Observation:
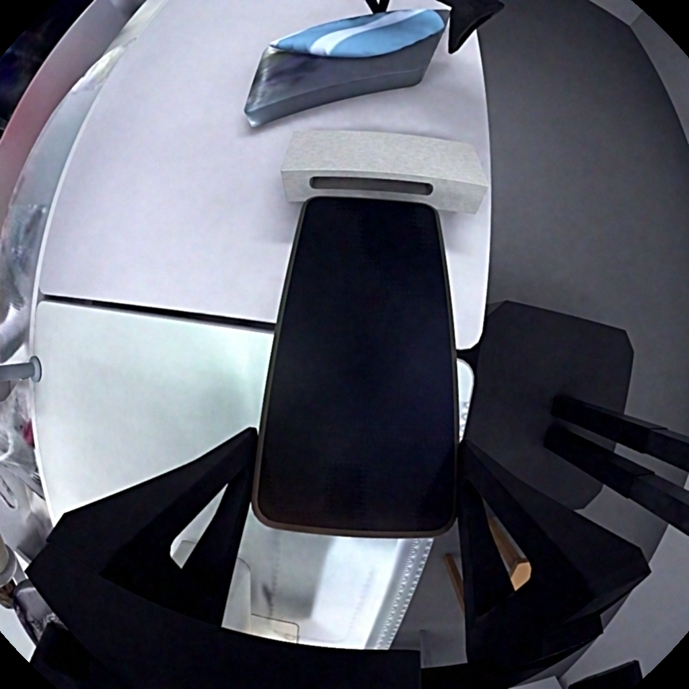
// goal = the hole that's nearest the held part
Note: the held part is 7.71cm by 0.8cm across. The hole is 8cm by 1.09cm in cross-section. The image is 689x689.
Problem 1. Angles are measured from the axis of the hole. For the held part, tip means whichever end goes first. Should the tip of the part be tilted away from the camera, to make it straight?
No
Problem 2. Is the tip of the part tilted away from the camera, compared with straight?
Yes
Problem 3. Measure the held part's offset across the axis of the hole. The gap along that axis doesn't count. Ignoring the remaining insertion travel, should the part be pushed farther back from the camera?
Yes.
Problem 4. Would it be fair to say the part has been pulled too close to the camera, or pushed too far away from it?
pulled
